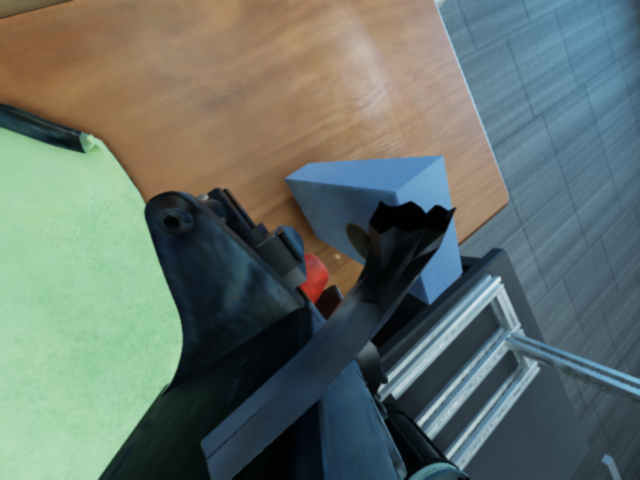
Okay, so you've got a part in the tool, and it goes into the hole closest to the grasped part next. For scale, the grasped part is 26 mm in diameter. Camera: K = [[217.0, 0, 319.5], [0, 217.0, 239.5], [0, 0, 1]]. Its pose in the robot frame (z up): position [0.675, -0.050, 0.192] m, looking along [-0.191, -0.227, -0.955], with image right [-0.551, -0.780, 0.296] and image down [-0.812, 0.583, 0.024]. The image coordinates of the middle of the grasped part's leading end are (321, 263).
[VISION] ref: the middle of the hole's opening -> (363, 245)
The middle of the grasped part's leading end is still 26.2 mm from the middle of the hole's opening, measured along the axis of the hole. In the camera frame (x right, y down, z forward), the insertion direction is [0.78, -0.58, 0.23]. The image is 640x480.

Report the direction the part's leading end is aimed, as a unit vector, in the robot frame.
[0.01, -1.00, -0.02]
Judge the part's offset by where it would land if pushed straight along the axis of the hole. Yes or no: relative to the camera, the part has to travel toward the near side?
No
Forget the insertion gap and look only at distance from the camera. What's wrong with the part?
Too close to the camera.
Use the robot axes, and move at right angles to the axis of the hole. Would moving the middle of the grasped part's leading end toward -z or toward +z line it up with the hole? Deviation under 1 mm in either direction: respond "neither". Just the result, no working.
-z
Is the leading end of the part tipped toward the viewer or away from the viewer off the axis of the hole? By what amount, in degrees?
away, 1°
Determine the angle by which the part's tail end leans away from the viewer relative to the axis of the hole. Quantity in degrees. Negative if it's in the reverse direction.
-1
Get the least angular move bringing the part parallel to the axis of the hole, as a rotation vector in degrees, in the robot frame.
[-1, 0, -1]
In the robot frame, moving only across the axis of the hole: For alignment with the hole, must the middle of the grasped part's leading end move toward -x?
yes
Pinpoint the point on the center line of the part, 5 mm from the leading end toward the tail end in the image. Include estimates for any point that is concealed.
(314, 270)
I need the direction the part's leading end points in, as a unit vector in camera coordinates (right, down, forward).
[0.77, -0.59, 0.24]
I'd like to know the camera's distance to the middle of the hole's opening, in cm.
12.4 cm
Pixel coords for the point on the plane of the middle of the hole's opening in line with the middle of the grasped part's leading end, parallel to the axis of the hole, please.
(360, 234)
